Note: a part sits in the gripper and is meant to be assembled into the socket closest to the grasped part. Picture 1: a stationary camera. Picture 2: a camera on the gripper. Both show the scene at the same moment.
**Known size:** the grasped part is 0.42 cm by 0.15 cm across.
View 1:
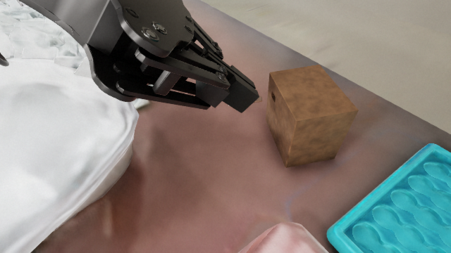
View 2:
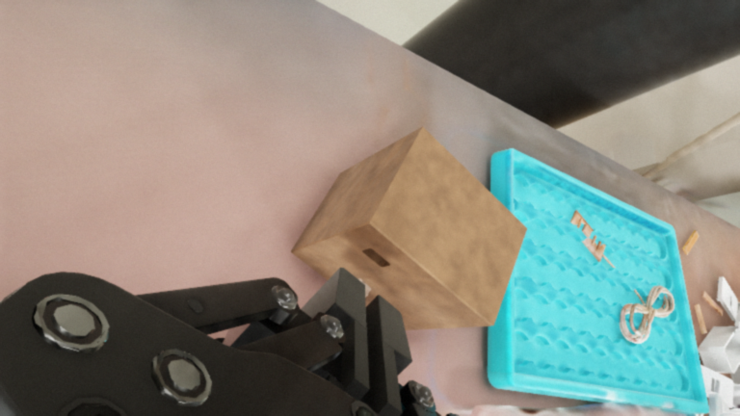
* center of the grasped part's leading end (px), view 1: (261, 98)
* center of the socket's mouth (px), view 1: (273, 96)
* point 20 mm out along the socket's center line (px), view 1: (242, 101)
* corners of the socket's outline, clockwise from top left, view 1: (271, 90), (275, 97), (274, 103), (271, 95)
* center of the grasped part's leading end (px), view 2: (364, 283)
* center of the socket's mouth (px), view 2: (376, 257)
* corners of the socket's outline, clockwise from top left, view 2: (361, 250), (370, 248), (391, 264), (381, 267)
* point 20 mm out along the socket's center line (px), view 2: (340, 327)
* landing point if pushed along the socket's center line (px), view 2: (377, 258)
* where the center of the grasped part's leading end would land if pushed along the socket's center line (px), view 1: (273, 96)
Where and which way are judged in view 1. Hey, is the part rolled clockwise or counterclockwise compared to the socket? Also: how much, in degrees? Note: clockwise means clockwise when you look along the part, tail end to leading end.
Unclear from this view: probably between 13° clockwise and 15° counterclockwise. A closer look or another angle would help.
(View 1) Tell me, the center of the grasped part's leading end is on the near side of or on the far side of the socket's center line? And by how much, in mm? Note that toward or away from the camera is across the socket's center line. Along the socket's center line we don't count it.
near side, 0.4 mm
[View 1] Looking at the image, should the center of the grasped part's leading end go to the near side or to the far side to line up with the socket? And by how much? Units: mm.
far side, 0.4 mm
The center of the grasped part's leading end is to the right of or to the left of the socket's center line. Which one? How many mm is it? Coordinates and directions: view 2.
right, 0.4 mm
